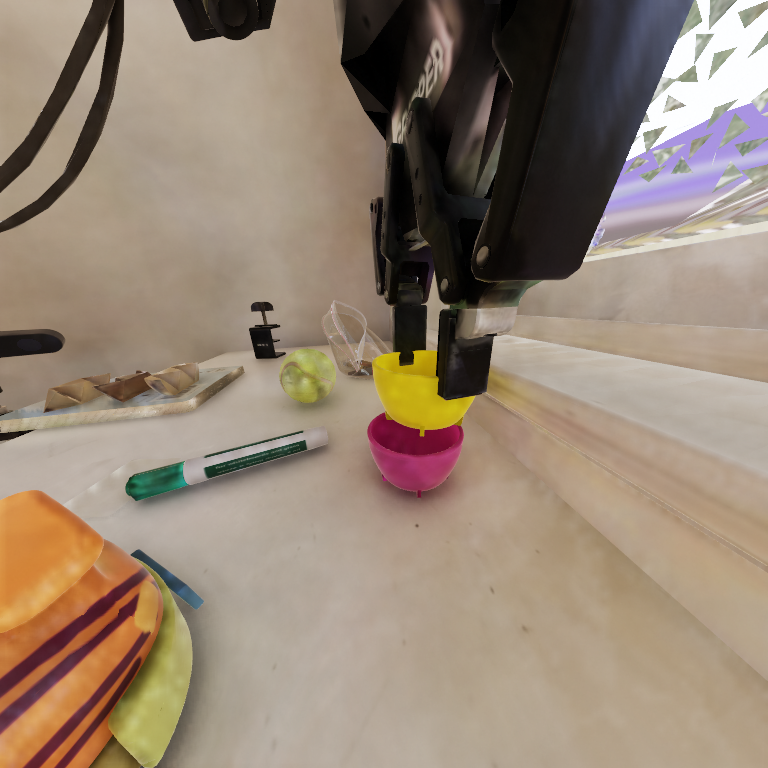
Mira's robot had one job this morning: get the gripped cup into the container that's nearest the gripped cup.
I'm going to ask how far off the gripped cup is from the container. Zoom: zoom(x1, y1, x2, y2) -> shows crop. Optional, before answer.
zoom(320, 290, 530, 500)
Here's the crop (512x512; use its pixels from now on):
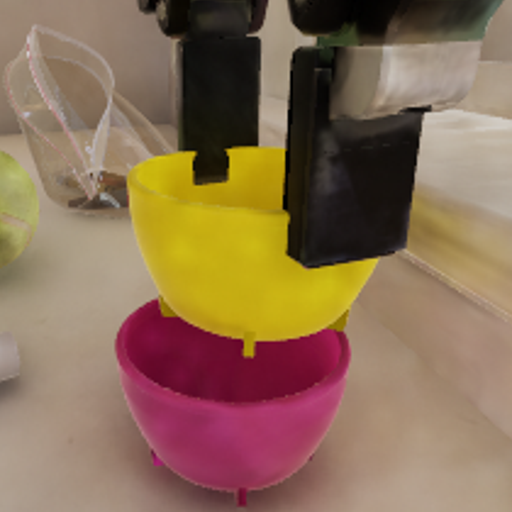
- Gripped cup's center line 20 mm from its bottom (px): (255, 232)
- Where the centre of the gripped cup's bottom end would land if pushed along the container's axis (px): (250, 339)
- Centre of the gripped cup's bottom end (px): (251, 308)
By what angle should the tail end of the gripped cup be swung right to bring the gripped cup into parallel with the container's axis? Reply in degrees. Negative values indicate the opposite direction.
-1
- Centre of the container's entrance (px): (229, 334)
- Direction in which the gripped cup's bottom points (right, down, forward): [0.01, 0.94, 0.34]
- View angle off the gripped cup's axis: 62°
